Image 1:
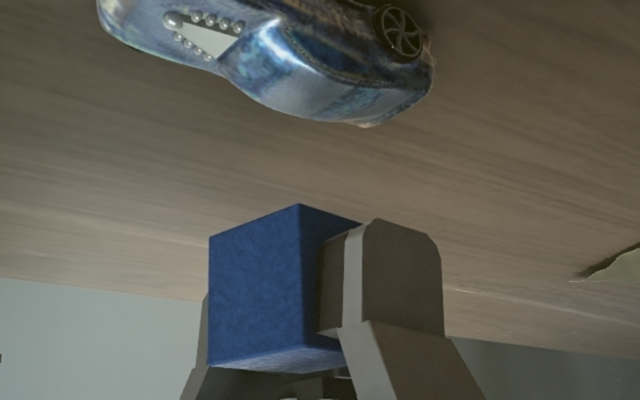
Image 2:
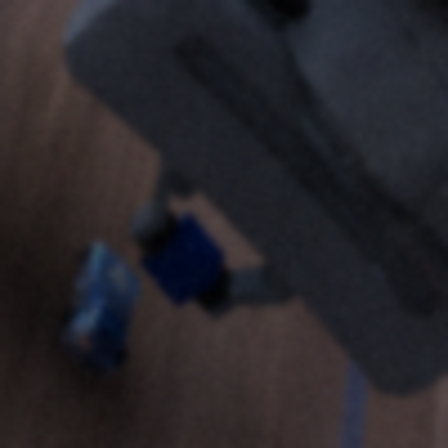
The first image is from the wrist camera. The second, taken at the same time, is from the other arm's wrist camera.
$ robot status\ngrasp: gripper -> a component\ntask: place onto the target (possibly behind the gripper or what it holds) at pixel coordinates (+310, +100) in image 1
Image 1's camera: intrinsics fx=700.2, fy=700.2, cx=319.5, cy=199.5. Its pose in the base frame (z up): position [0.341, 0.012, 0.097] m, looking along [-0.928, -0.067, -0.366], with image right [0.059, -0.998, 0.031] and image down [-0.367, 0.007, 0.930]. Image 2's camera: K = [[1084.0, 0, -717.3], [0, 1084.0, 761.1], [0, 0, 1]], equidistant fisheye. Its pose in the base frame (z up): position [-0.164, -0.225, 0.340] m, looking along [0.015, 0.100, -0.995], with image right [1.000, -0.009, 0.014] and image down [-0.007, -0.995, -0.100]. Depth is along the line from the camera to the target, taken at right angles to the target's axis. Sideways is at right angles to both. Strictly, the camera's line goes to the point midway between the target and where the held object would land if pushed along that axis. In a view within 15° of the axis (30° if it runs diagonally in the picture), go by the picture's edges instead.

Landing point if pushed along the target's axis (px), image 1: (295, 90)
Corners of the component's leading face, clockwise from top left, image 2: (153, 236), (191, 279), (177, 308), (138, 264)
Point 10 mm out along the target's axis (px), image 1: (311, 141)
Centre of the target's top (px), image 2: (117, 307)
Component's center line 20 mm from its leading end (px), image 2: (194, 251)
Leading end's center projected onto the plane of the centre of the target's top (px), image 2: (121, 302)

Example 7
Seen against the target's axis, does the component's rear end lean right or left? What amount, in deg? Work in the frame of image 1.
Right, 1 degree

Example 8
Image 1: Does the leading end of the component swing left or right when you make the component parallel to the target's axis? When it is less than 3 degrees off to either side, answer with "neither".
neither

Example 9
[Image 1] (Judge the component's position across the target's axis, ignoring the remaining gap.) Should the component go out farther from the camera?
Yes
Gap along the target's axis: 32 mm

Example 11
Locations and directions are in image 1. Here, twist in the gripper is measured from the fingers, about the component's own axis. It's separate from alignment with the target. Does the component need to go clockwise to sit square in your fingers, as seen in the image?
No

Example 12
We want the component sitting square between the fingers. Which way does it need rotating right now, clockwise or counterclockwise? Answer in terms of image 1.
It needs rotating counterclockwise, by 9°.
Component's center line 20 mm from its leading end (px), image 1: (301, 335)
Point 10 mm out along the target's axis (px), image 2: (130, 298)
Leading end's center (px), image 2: (165, 271)
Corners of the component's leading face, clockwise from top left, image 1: (207, 236), (298, 201), (387, 230), (297, 258)
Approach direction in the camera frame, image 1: [-0.03, -0.93, 0.37]
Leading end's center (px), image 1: (298, 233)

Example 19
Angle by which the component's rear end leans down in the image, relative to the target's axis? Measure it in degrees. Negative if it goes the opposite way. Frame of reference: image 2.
0

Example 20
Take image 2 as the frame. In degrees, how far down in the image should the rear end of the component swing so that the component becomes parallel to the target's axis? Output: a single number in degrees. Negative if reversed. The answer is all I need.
0
